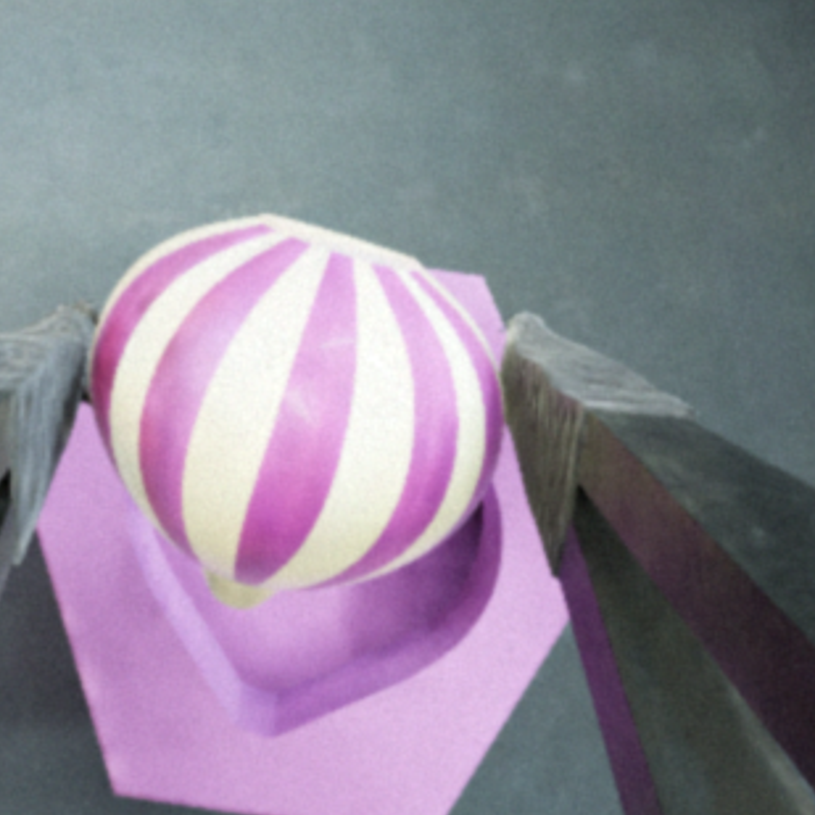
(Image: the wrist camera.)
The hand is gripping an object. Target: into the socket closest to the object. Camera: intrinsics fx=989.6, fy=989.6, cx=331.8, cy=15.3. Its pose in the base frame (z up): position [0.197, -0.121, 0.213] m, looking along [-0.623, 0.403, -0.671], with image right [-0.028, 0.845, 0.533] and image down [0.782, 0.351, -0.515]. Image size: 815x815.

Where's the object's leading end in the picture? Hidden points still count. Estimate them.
(294, 386)
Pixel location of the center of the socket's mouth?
(311, 518)
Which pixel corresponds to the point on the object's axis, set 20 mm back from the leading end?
(299, 434)
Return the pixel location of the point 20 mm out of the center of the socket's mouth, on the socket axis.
(312, 548)
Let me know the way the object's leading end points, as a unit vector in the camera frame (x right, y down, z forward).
[-0.06, 0.09, 0.99]
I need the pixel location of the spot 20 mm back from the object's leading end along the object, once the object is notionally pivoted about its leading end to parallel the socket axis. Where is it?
(293, 400)
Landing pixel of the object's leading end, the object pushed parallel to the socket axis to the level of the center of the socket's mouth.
(296, 371)
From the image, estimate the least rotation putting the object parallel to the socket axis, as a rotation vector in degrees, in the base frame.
[2, -9, -6]
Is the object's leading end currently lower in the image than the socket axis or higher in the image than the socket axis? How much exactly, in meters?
Higher, 0.0223 m
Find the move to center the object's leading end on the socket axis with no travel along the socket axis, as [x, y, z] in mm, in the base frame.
[20.5, 7.3, -5.6]
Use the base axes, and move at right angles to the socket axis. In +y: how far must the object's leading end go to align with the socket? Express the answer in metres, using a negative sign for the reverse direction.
0.0073
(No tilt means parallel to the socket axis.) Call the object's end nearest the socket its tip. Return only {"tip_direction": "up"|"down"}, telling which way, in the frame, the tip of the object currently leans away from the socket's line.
{"tip_direction": "up"}
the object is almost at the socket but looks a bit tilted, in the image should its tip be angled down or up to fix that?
its tip should be angled down.
